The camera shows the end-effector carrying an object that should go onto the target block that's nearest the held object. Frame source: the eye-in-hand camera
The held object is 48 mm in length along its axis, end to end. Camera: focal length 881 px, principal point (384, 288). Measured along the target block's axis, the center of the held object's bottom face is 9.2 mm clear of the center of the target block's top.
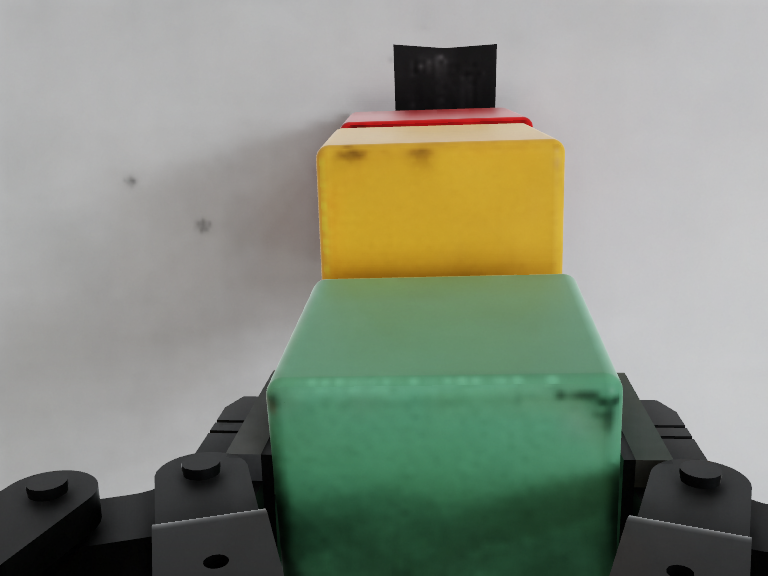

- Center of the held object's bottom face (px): (446, 392)

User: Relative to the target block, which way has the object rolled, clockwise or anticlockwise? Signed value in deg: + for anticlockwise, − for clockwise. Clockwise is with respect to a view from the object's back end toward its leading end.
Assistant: 1

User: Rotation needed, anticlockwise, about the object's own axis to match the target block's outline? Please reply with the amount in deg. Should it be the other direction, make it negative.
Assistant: -1

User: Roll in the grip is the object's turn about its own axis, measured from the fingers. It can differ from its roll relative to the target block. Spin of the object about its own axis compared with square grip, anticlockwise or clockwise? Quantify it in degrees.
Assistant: Anticlockwise, 1°
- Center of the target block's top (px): (442, 266)
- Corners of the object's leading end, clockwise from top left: (315, 277), (574, 271), (569, 501), (331, 501)

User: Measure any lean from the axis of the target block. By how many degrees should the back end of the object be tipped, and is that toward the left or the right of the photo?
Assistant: 4°, toward the right.

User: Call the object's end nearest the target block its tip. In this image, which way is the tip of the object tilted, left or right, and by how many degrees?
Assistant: Right, 4 degrees
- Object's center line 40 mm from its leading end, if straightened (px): (461, 493)

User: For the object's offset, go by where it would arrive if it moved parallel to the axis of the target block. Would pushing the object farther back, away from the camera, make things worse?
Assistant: Yes

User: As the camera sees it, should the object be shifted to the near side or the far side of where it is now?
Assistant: the near side

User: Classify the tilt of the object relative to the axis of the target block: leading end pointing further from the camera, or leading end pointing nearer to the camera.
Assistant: Nearer

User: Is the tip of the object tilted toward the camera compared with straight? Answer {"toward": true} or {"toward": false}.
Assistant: {"toward": true}
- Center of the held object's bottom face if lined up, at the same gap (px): (444, 278)
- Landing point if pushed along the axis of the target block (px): (444, 376)
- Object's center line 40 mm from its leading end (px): (445, 509)
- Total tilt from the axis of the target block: 5°
